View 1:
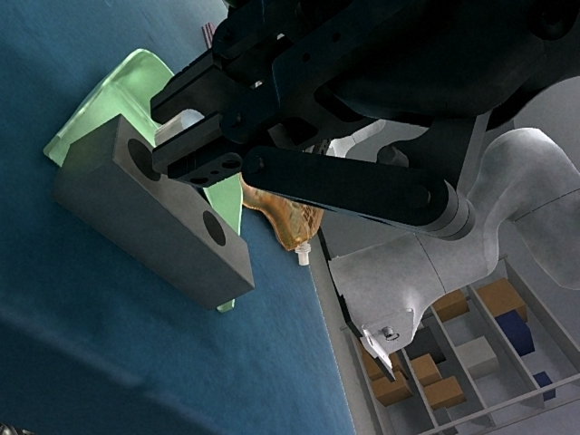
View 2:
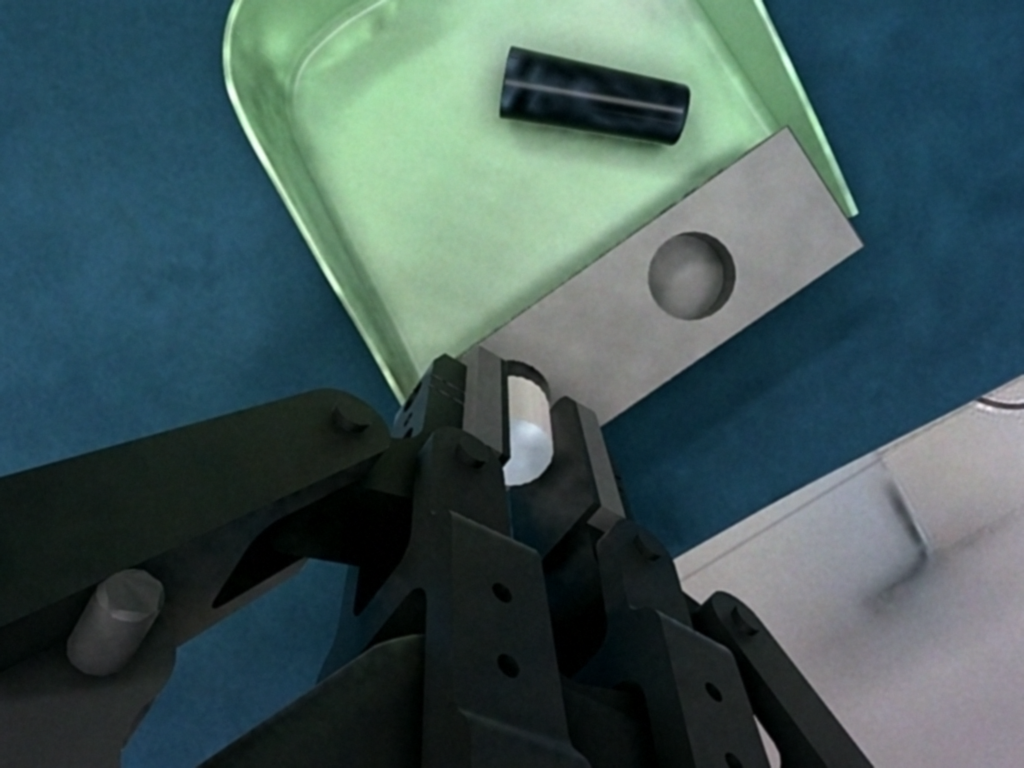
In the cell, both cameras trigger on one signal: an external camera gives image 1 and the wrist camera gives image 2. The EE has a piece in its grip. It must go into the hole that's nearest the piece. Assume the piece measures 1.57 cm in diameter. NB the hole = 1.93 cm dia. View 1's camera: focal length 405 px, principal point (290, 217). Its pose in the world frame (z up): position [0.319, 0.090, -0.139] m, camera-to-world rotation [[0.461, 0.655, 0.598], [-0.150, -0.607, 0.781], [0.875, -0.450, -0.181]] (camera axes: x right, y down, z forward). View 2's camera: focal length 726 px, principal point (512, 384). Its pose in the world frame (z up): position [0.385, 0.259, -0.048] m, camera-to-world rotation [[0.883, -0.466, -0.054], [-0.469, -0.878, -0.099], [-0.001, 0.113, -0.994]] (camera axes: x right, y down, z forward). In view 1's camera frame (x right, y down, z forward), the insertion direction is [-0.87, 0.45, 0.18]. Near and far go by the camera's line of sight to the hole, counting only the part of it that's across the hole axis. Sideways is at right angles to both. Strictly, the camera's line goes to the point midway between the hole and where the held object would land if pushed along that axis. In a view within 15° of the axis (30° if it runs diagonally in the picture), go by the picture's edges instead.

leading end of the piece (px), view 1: (171, 145)
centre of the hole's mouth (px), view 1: (145, 160)
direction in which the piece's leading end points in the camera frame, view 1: [-0.78, 0.31, 0.54]
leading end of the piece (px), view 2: (510, 408)
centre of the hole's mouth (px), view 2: (509, 403)
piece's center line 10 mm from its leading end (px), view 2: (511, 435)
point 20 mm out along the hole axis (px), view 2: (509, 417)
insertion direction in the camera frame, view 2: [0.00, -0.11, 0.99]
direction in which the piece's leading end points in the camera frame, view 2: [-0.01, -0.49, 0.87]
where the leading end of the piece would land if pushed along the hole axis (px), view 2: (510, 400)
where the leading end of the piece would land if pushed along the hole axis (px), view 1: (145, 160)

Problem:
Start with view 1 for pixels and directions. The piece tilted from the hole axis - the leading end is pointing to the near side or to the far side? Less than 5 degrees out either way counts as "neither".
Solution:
far side

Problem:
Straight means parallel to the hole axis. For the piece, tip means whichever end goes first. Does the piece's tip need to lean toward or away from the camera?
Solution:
It needs to lean toward the camera.
